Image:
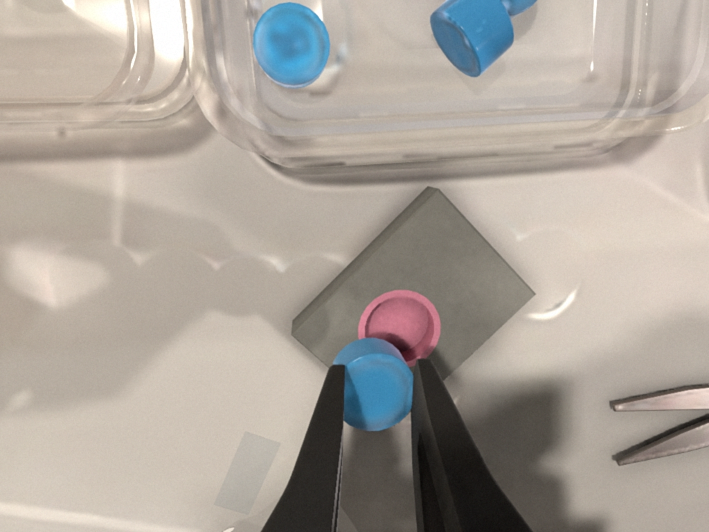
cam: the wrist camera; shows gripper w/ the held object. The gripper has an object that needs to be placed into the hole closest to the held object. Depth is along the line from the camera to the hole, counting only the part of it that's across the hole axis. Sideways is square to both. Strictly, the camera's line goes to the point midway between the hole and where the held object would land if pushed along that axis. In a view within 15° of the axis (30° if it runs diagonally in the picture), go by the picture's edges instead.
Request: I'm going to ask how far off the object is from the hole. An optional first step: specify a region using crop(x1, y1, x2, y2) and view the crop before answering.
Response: crop(220, 240, 460, 480)
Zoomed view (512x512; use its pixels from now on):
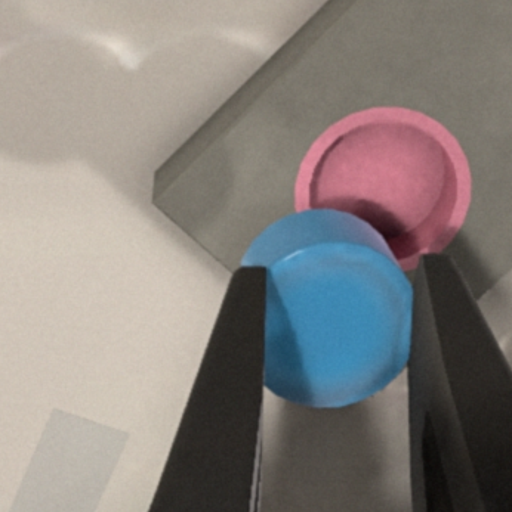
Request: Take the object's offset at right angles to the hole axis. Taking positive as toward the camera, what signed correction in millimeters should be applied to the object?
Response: +1 mm
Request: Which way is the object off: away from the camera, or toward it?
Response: away
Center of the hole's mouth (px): (383, 192)
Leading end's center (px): (316, 282)
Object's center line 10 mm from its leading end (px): (328, 321)
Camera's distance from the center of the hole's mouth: 13.6 cm
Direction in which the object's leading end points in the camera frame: [-0.11, -0.21, 0.97]
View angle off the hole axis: 23.3°
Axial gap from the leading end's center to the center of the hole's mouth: 15 mm
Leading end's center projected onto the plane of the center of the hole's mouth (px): (302, 232)
